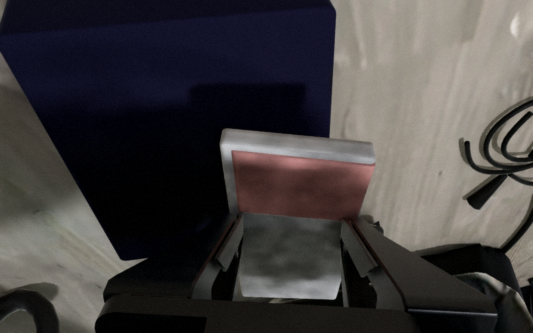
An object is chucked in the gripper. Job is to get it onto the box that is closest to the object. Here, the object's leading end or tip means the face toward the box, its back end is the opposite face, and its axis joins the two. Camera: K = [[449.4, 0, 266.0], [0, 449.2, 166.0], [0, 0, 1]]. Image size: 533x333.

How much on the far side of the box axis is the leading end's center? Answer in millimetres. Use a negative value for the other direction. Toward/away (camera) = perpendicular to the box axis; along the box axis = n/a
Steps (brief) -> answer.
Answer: Leading end at x=296, y=220, box at x=212, y=169
Gap along the axis ≈ 47.6 mm
Pushed straight on, it lands at x=271, y=137
Its miss has a component of 17.5 px to the near side
Scale that way ≈ 1.37 px/mm
Offset = 17.5 / 1.37 = 12.8 mm
Final answer: -12.8

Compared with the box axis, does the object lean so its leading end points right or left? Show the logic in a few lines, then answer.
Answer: Leading end at x=296, y=220
10 mm back along its center line: x=295, y=240
If it were straight, that would be at x=302, y=240
The difference has a component of 6.7 px left
At about 2.54 px/mm, that's 6.7 / 2.54 = 2.6 mm
Its back end leans asin(2.6 / 10) = 15° that way, so its leading end points right
Final answer: right

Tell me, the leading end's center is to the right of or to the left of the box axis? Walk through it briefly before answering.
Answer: Leading end at x=296, y=220, box at x=212, y=169
Gap along the axis ≈ 47.6 mm
Pushed straight on, it lands at x=271, y=137
Its miss has a component of 64.6 px right
Scale that way ≈ 2.07 px/mm
Offset = 64.6 / 2.07 = 31.2 mm
Final answer: right

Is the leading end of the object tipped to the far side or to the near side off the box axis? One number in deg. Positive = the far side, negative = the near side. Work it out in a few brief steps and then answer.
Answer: If it were straight, the object would be seen about 59° from end-on
It's seen about 52° from end-on
Its back end leans 59 - 52 = 7° to the near side, so its leading end points to the far side
Final answer: 7
